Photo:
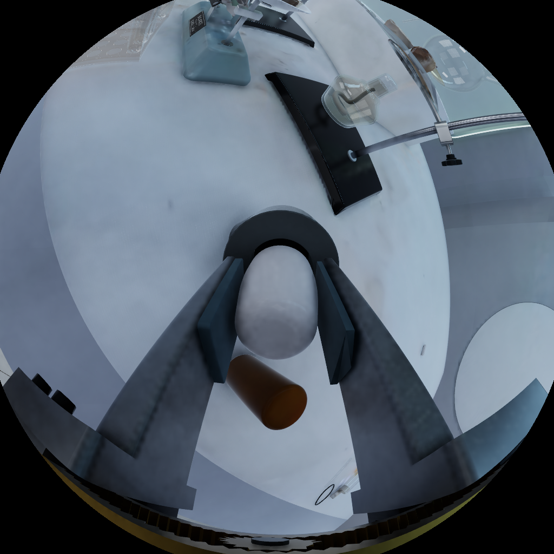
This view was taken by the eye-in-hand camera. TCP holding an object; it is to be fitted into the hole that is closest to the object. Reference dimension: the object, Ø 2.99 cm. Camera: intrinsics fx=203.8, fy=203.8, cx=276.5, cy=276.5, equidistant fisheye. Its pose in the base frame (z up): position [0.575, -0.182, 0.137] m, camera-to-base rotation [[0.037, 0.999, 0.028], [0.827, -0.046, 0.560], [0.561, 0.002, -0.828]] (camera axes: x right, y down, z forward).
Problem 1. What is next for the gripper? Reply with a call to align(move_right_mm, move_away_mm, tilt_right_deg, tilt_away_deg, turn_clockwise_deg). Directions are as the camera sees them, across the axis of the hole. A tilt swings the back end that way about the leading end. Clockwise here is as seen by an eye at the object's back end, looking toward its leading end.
align(0.1, -2.2, 1, 2, 0)
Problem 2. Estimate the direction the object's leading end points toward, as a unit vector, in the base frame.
[-0.35, 0.57, -0.74]
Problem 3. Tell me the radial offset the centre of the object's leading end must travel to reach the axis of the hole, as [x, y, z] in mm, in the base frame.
[-2.0, -0.3, 0.8]
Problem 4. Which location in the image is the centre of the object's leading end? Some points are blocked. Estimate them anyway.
(280, 276)
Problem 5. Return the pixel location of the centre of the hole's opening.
(280, 270)
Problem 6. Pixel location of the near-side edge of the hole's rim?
(282, 238)
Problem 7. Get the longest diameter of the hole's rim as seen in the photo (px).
66 px
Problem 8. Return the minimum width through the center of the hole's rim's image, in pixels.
61 px
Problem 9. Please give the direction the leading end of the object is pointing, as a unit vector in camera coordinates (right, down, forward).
[0.05, -0.37, 0.93]
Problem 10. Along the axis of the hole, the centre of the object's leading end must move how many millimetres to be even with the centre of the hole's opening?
1.2 mm
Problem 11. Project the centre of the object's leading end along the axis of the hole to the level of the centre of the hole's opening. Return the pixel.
(280, 275)
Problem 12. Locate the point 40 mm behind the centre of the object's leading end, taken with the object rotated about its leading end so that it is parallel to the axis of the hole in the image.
(277, 331)
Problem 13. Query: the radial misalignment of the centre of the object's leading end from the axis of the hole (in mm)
2.2 mm
